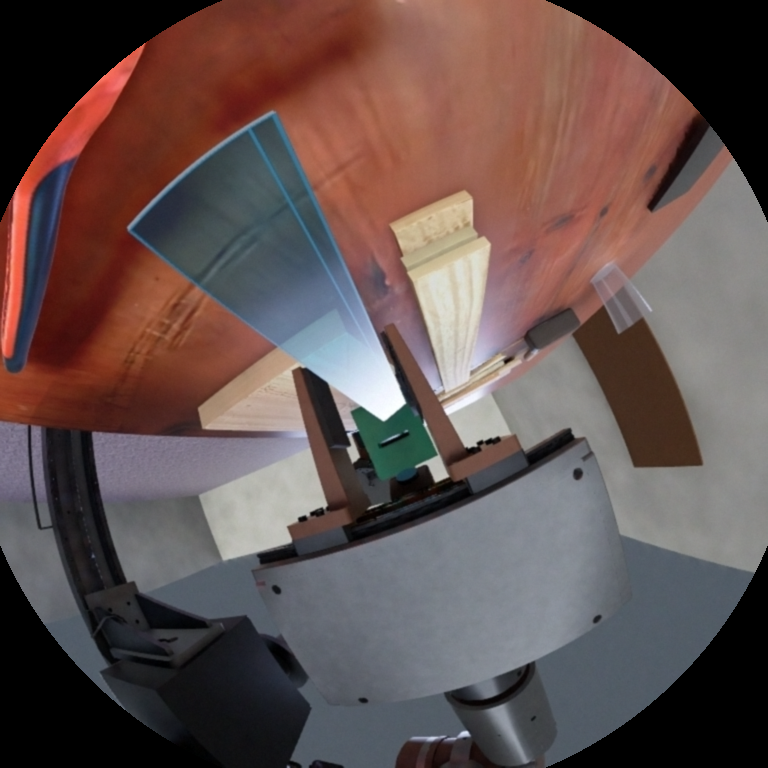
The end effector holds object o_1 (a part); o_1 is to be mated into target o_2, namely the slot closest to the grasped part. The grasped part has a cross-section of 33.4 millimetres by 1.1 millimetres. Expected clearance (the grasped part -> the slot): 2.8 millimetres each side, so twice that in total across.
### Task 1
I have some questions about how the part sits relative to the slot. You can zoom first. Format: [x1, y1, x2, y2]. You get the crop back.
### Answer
[320, 340, 440, 460]
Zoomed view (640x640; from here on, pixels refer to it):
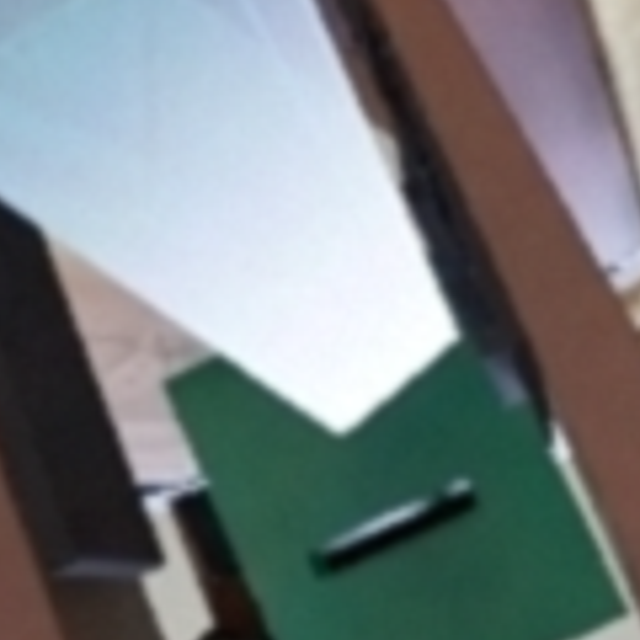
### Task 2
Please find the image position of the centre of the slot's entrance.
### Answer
(392, 530)
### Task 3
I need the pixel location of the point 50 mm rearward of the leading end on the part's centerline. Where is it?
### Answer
(369, 348)
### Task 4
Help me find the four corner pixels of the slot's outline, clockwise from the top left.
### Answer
(305, 553), (467, 478), (479, 506), (317, 581)
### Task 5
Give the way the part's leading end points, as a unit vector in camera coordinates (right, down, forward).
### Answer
[0.14, 0.22, 0.96]
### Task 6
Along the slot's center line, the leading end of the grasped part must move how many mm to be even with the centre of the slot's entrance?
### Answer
Hard to tell from nearly end-on: about 0 to 32 mm. A look from the side would help.
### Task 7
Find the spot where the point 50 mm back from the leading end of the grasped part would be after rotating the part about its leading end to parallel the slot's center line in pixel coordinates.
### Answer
(366, 349)
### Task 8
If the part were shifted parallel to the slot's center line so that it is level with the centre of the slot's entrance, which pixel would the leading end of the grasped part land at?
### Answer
(399, 384)
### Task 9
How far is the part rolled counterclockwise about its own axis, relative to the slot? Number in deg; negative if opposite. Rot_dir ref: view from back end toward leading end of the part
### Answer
15
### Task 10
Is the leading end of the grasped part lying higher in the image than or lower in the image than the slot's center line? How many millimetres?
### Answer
Higher, 32 mm
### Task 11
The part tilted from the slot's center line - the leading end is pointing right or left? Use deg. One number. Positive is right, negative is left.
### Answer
-1
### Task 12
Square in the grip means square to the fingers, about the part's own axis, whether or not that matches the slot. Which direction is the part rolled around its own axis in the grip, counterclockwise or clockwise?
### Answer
Counterclockwise
